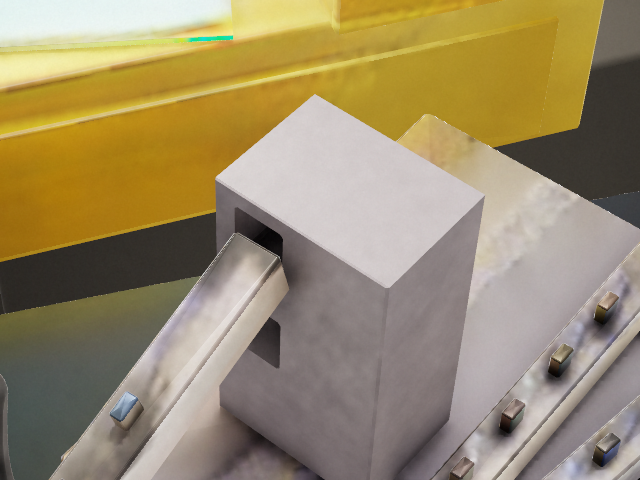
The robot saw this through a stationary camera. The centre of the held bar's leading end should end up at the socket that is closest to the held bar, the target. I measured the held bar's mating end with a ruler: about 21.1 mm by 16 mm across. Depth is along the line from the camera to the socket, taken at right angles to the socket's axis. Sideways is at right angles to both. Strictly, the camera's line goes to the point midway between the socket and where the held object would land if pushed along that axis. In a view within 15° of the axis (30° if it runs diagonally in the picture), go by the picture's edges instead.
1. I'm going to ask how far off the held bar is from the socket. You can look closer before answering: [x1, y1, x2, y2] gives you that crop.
[10, 120, 370, 480]
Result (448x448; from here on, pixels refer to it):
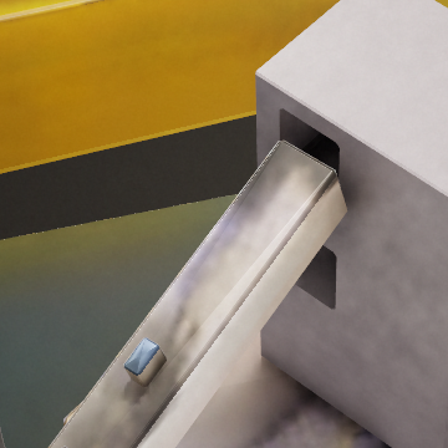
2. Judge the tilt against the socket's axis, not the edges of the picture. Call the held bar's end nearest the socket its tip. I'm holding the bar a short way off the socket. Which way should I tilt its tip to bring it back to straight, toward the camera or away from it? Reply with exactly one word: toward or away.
away
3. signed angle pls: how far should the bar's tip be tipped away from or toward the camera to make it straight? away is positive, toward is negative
+14°
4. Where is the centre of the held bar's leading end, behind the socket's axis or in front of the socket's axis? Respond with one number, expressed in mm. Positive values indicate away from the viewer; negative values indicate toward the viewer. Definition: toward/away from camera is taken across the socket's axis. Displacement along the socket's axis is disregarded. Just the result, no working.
-4.0
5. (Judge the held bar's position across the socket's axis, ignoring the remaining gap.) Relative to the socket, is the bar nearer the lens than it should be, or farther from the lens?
Nearer
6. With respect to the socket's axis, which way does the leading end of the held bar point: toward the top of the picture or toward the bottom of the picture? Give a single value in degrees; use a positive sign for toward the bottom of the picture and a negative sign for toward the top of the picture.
-11
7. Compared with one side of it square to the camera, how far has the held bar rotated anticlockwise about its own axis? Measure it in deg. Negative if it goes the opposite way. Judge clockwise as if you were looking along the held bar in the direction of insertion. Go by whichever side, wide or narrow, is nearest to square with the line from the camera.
21
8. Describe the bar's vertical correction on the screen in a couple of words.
Move it up
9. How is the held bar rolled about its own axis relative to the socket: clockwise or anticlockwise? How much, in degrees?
clockwise, 2°
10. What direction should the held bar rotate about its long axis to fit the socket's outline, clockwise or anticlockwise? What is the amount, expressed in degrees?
anticlockwise, 2°
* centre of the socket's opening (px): (309, 158)
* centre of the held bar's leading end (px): (315, 173)
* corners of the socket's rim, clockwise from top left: (279, 106), (339, 144), (338, 209), (279, 171)
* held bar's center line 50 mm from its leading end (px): (184, 351)
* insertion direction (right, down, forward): [0.63, -0.57, 0.52]
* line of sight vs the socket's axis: 60°
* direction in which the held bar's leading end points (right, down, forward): [0.56, -0.77, 0.30]
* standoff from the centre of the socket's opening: 3.5 mm
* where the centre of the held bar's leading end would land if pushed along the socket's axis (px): (325, 164)
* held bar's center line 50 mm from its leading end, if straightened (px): (163, 309)
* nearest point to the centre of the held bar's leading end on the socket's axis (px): (298, 167)
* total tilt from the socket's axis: 18°
